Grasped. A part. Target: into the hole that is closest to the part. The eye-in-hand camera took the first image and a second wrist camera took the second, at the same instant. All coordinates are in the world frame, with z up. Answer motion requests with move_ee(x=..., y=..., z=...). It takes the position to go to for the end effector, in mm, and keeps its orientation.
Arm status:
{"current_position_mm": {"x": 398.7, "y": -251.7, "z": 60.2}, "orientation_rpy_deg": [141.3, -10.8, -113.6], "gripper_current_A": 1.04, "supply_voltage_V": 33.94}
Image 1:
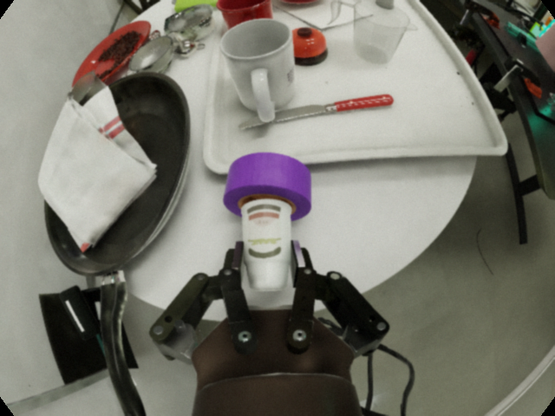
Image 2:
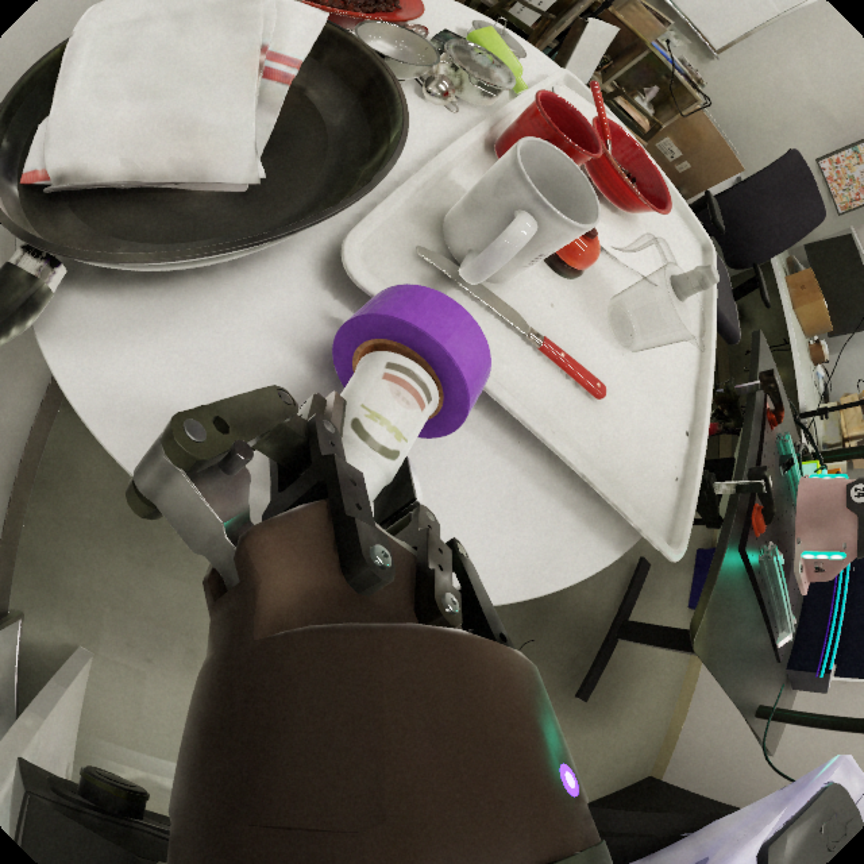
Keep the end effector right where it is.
move_ee(x=398.7, y=-251.7, z=60.2)
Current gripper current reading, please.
1.04 A
